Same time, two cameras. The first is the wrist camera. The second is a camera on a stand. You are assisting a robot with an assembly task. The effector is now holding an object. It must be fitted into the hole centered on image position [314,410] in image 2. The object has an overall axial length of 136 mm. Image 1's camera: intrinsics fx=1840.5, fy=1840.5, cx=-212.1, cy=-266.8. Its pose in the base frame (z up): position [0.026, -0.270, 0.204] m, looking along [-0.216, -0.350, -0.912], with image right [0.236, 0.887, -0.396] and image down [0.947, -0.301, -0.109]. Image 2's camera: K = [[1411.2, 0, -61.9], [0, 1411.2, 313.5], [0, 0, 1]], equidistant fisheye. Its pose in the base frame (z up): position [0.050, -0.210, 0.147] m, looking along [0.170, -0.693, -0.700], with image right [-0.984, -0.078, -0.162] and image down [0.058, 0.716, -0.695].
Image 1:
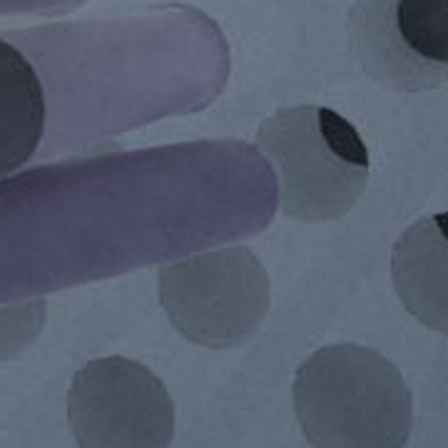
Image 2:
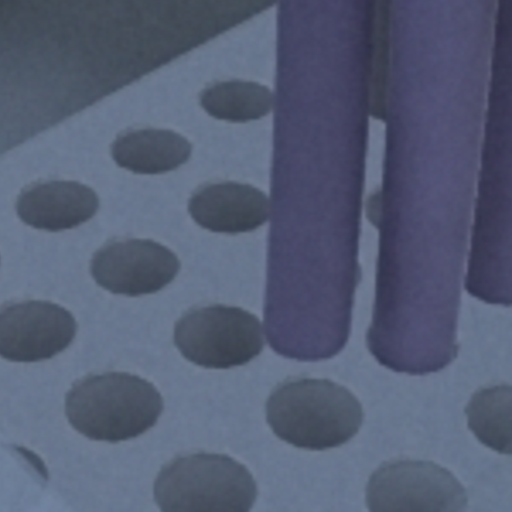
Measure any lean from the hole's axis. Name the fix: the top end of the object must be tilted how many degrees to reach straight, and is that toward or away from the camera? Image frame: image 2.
15 degrees toward the camera
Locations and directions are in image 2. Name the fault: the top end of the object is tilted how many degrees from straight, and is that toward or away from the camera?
15 degrees away from the camera
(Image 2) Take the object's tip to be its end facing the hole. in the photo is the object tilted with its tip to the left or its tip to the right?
left
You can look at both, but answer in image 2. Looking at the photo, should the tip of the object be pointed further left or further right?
It should be pointed further right.
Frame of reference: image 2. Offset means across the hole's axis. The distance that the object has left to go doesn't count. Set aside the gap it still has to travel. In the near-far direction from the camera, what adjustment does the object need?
Move it nearer the camera.
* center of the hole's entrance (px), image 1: [308, 162]
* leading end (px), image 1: [236, 187]
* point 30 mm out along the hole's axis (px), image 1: [247, 208]
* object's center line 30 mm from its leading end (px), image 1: [52, 226]
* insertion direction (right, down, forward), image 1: [0.40, 0.11, 0.91]
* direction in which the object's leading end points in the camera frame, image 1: [0.62, 0.10, 0.78]
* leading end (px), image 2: [304, 342]
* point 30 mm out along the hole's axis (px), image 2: [324, 166]
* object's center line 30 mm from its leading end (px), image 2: [325, 47]
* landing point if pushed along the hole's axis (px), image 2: [304, 366]
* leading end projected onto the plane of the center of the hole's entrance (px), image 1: [243, 183]
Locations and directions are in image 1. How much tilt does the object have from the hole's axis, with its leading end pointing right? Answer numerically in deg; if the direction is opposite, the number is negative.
15
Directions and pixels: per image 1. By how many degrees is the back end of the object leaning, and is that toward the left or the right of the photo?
15°, toward the left.
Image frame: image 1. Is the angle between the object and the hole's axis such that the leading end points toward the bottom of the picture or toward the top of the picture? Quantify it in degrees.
0 deg
